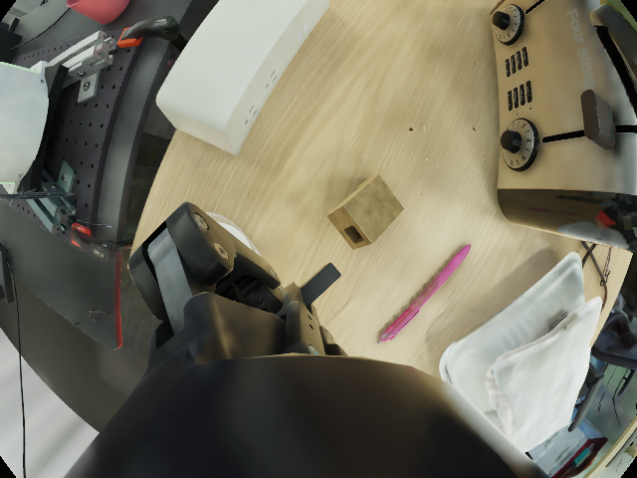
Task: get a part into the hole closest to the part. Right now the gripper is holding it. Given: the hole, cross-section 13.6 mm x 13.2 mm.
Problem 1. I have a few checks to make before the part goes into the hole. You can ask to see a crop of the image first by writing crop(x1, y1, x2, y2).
crop(290, 200, 400, 310)
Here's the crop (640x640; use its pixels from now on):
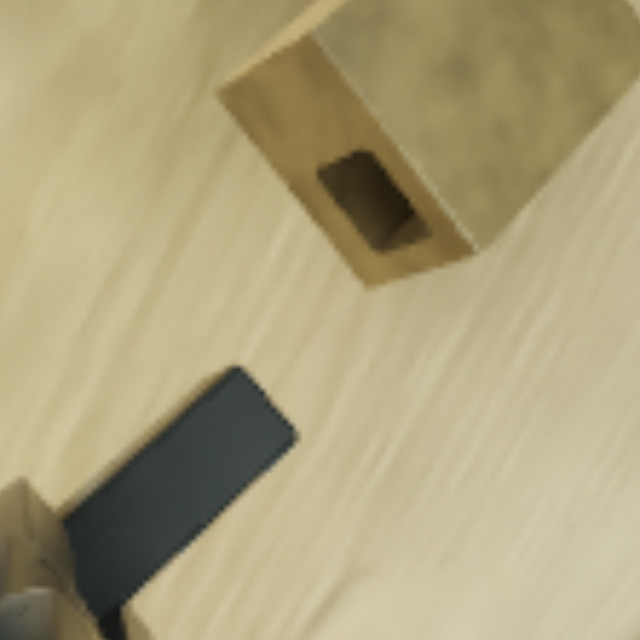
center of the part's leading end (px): (257,403)
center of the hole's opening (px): (372,202)
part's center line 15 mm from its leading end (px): (161,492)
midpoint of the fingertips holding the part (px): (16,609)
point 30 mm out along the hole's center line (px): (211,363)
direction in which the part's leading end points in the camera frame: [0.71, -0.60, 0.35]
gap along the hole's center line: 29.6 mm
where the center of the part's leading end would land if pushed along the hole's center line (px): (412,242)
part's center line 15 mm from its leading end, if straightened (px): (168,493)

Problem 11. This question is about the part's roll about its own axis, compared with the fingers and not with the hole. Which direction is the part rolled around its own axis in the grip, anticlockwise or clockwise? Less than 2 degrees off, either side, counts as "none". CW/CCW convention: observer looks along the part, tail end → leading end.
anticlockwise

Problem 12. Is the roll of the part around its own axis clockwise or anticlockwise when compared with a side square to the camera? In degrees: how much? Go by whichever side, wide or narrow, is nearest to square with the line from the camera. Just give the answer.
8 degrees clockwise

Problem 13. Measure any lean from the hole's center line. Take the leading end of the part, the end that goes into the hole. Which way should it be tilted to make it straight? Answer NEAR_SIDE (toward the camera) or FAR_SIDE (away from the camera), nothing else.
FAR_SIDE

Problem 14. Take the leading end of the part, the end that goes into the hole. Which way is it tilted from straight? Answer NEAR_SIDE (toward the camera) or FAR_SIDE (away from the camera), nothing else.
NEAR_SIDE
